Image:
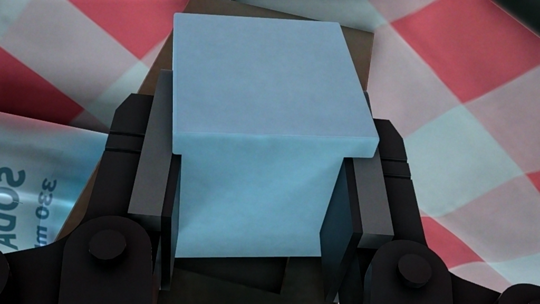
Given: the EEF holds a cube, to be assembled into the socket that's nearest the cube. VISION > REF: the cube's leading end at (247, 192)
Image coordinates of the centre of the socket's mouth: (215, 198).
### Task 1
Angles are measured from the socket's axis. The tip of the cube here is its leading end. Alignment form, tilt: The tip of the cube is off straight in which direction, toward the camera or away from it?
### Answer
The tip is off straight by 2° toward the camera.

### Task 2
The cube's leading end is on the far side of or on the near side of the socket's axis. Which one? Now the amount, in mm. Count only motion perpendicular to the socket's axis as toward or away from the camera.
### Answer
1.4 mm to the far side

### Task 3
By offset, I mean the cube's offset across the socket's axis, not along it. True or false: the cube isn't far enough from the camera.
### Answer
False

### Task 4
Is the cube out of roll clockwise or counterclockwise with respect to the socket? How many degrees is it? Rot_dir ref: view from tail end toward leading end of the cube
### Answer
18° counterclockwise

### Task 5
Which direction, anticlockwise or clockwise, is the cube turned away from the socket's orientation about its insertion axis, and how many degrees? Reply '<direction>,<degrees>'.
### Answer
anticlockwise,18

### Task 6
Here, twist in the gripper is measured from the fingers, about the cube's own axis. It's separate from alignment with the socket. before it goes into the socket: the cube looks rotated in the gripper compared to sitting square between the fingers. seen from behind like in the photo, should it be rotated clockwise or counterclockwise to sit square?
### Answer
clockwise

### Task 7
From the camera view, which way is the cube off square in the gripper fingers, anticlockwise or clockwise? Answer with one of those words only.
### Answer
anticlockwise

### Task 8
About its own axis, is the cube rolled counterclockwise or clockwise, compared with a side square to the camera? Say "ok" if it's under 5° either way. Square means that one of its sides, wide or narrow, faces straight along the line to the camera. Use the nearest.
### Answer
counterclockwise
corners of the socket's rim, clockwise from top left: (161, 120), (311, 156), (281, 294), (98, 249)
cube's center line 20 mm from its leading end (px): (258, 128)
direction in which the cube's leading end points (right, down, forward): [-0.14, 0.70, 0.70]
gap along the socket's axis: 1.8 mm
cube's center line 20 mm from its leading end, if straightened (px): (257, 131)
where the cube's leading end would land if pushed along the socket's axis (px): (246, 197)
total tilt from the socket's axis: 2°
